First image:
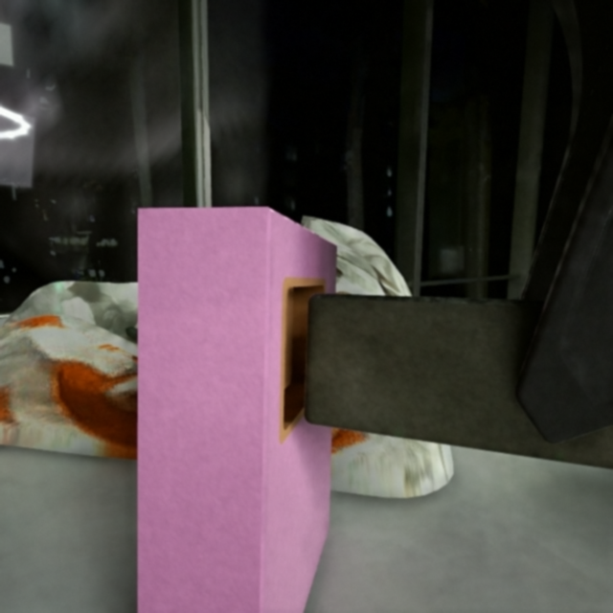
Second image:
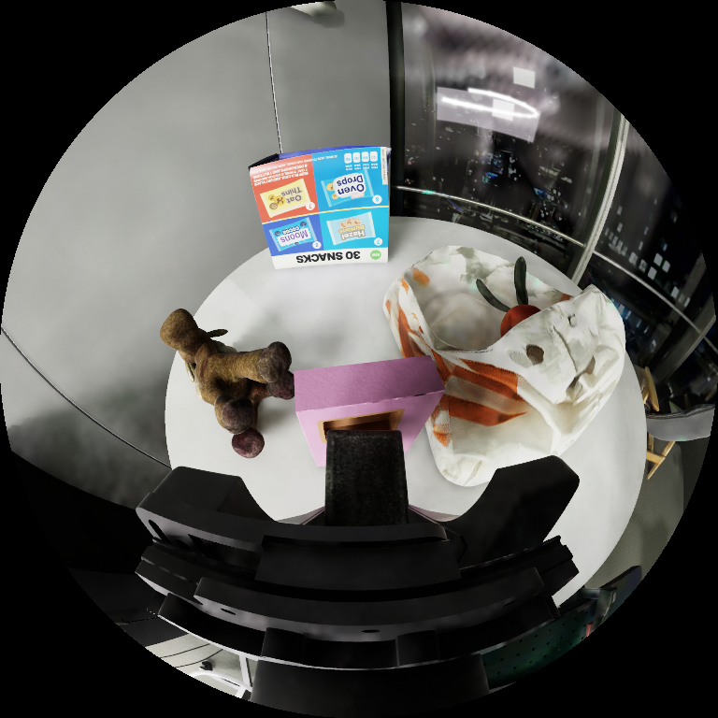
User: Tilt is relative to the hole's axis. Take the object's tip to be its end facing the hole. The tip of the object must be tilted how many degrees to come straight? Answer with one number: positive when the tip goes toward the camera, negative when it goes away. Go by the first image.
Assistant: +9°
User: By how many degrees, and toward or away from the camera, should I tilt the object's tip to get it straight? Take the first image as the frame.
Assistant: 9 degrees, toward the camera.
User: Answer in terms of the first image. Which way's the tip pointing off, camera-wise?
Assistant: Away from the camera.
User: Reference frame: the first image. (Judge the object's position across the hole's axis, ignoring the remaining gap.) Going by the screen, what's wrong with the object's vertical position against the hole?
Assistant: It's low
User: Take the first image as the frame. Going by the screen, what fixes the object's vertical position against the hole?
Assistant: Bring it higher
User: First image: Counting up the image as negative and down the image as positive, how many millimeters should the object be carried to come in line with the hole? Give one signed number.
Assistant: -1 mm
